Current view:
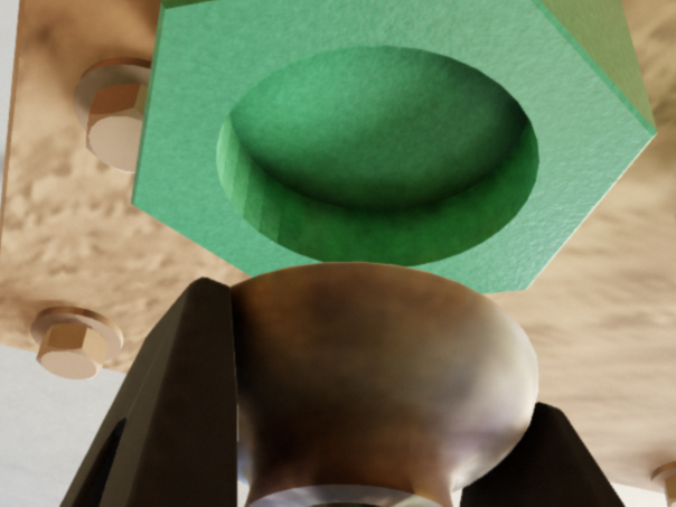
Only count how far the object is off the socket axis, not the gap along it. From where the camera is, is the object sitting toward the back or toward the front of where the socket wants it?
back
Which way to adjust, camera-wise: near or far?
Near.
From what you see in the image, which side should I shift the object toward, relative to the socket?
The right
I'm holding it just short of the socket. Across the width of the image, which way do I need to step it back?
To the right.
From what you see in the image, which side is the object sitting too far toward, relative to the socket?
The left
